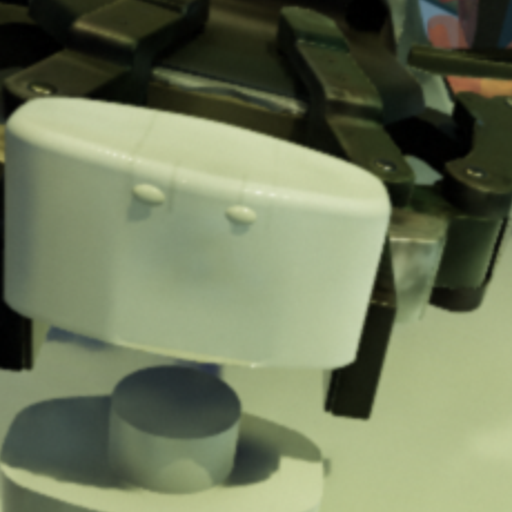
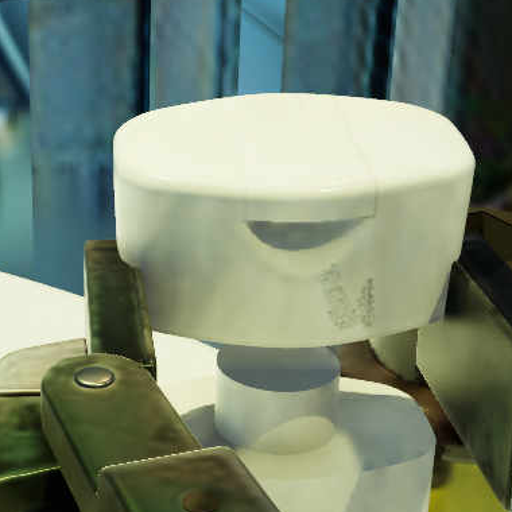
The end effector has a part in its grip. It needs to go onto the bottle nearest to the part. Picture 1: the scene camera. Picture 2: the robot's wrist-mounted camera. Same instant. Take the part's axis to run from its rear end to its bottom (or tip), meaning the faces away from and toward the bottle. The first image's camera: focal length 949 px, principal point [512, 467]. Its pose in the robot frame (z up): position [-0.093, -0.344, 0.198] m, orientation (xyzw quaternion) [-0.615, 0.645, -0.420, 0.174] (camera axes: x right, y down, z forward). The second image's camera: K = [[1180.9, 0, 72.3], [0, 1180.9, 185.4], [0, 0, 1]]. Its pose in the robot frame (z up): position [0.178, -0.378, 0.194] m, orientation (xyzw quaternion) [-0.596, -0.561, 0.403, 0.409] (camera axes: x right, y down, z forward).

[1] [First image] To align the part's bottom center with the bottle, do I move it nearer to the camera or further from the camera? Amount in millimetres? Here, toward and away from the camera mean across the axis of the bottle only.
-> nearer, 3 mm
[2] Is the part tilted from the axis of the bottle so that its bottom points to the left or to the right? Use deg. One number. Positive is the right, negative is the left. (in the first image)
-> -1
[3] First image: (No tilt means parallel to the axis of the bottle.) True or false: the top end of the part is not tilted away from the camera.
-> False
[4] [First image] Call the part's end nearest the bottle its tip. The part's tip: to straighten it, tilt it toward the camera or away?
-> Away, by 8°.
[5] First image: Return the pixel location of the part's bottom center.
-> [192, 314]
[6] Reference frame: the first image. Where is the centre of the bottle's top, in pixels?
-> [178, 400]
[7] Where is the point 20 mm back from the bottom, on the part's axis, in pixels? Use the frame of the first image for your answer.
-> [210, 173]
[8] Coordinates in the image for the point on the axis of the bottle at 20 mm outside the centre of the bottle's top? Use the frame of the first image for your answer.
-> [190, 281]
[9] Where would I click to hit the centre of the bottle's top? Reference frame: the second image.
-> [277, 359]
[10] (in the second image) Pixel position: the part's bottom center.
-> [280, 285]
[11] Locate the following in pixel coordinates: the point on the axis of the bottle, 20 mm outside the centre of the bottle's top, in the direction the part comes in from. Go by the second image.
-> [283, 234]
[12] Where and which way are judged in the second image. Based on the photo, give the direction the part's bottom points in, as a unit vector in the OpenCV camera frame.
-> [0.03, 0.88, 0.48]
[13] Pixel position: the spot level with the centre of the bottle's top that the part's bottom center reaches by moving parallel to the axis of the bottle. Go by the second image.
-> [277, 368]
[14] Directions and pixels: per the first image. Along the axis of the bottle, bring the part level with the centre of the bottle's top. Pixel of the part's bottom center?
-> [183, 390]
